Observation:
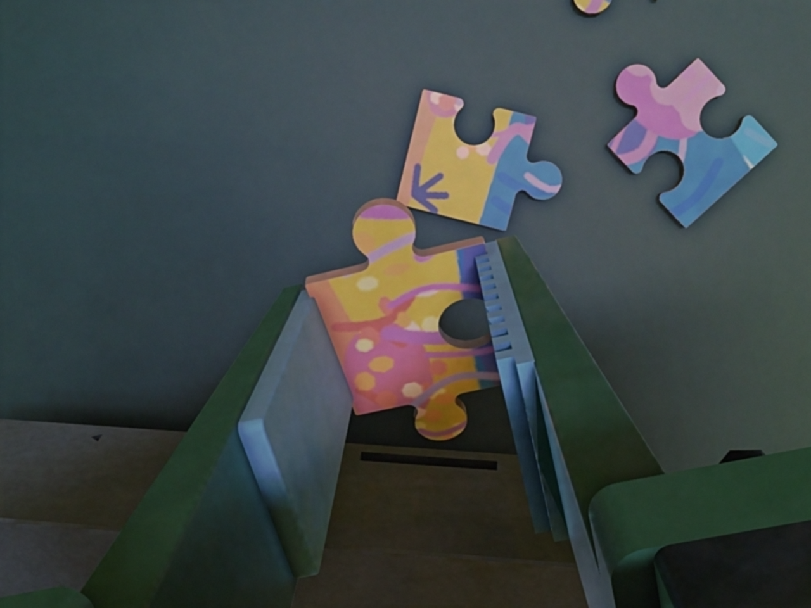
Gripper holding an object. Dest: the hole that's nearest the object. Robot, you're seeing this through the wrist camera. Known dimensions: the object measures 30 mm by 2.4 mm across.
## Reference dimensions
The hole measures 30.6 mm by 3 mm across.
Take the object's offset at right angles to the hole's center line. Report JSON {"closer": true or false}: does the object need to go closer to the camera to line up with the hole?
{"closer": false}
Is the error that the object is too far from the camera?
No
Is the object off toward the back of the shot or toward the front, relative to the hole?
Toward the front
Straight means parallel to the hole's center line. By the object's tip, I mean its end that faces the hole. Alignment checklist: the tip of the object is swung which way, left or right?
right
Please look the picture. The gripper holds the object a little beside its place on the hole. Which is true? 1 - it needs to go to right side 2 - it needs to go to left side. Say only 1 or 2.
2
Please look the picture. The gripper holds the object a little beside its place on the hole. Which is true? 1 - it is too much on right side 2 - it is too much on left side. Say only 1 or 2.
1
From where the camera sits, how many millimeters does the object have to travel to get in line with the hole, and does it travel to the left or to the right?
3.4 mm, to the left
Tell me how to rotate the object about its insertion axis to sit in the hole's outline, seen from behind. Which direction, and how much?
Clockwise, 6.2 degrees
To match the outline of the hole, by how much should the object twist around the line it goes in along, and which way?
Clockwise, 6.2°.
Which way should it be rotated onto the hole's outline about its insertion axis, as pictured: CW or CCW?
CW
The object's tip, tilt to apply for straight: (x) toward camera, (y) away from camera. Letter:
x
